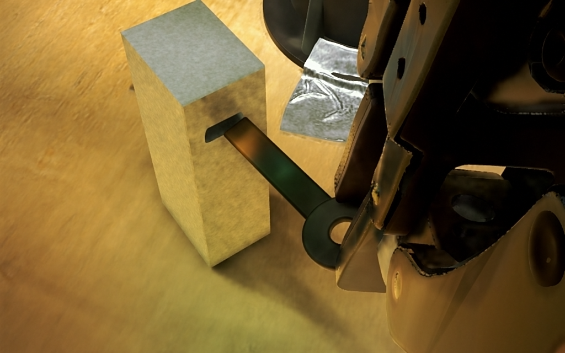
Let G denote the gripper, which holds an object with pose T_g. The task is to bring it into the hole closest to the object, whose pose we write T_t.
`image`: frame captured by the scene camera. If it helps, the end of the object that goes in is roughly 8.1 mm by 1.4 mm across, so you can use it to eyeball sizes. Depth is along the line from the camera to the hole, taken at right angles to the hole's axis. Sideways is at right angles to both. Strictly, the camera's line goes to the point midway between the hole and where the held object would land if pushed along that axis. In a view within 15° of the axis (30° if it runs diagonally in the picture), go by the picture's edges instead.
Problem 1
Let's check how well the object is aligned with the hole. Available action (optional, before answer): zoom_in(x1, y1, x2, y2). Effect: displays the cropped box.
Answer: zoom_in(150, 70, 310, 230)
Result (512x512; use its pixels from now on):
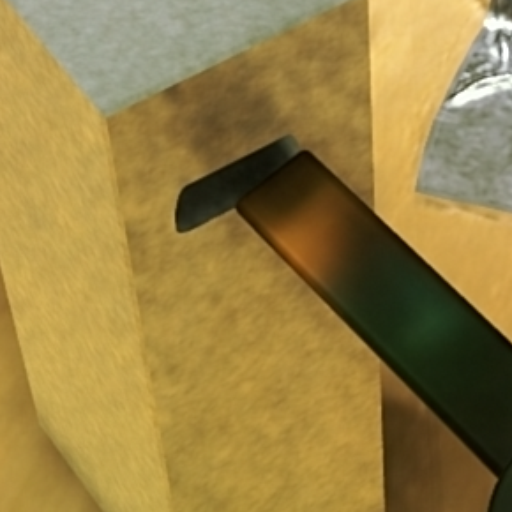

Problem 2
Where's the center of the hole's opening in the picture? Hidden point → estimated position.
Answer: [237, 183]

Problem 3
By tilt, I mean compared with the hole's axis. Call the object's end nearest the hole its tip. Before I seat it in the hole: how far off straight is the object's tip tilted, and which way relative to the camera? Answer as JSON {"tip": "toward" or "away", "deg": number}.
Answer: {"tip": "away", "deg": 3}

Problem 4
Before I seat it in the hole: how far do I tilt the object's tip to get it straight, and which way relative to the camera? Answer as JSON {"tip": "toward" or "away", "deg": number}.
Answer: {"tip": "toward", "deg": 3}

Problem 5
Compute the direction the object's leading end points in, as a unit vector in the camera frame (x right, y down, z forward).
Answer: [-0.60, -0.58, 0.55]

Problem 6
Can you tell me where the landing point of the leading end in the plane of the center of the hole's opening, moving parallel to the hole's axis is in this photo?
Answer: [255, 161]

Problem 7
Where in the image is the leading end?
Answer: [268, 175]

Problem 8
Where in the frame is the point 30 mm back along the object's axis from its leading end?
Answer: [491, 391]

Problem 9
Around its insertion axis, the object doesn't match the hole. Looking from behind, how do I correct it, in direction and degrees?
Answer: Clockwise by 15°

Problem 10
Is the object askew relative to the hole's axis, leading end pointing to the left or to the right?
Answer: left

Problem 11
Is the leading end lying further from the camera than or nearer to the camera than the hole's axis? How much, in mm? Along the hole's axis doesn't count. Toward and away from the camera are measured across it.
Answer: nearer, 0.8 mm

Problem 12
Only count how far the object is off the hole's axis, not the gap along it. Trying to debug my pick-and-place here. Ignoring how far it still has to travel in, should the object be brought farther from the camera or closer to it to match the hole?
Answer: Farther
